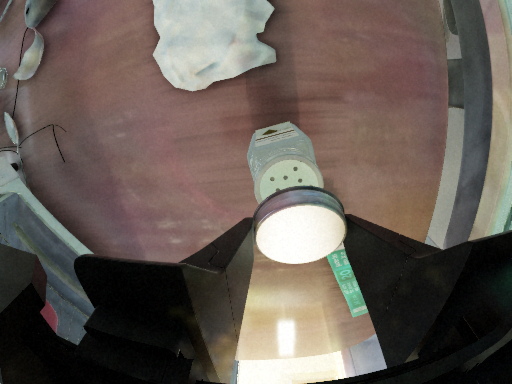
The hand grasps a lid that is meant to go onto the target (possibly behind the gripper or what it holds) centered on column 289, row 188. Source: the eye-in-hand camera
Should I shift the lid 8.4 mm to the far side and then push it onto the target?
Not yet. That move goes the wrong way. Tilt the lid's tail end 5 degrees right and 14 degrees to the near side, pivoting on its leading end. Shift the lid 8.4 mm to the near side. Then push it straight on.
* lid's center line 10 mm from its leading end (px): (301, 237)
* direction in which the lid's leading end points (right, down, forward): [0.04, -0.63, 0.78]
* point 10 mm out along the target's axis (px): (292, 196)
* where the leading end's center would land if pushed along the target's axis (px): (293, 201)
